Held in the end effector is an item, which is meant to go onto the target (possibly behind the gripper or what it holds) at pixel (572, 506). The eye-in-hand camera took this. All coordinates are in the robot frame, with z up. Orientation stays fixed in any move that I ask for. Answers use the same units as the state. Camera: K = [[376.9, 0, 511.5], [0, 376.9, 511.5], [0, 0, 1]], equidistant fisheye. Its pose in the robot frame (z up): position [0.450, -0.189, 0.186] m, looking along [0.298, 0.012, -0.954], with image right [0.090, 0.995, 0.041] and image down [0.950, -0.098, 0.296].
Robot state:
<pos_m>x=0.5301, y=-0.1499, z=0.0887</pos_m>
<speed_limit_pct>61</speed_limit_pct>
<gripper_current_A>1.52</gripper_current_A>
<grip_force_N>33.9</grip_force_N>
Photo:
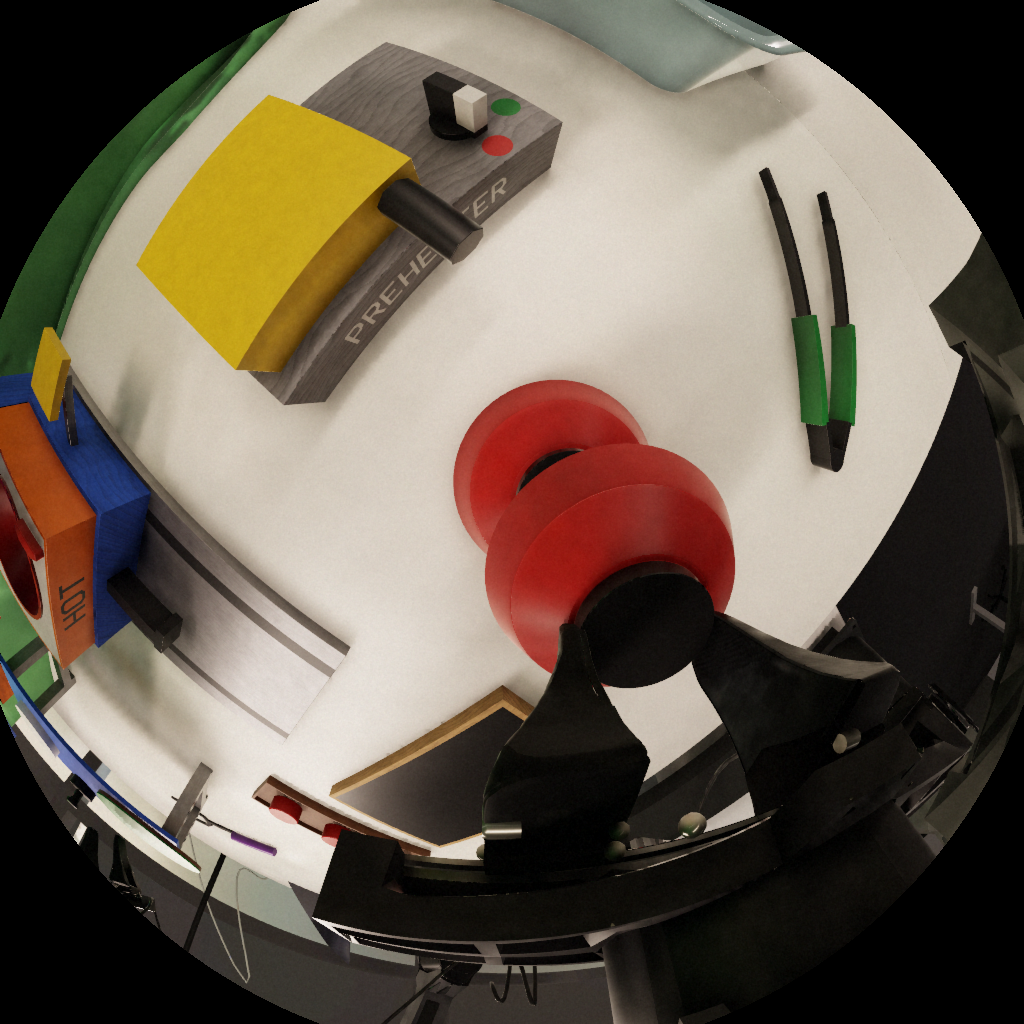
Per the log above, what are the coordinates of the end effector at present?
x=0.5301, y=-0.1499, z=0.0887
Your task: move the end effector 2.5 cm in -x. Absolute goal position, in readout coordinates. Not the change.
x=0.5051, y=-0.1499, z=0.0887
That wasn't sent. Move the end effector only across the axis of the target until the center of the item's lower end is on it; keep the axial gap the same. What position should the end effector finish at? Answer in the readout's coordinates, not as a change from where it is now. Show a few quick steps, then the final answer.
Now at x=0.5301, y=-0.1499, z=0.0887
Move by x=-0.0256, y=-0.0147, z=0.0000
x: 0.5301 - 0.0256 = 0.5045
y: -0.1499 - 0.0147 = -0.1646
z: 0.0887 + 0.0000 = 0.0887
Final answer: x=0.5045, y=-0.1646, z=0.0887
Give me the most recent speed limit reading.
61%
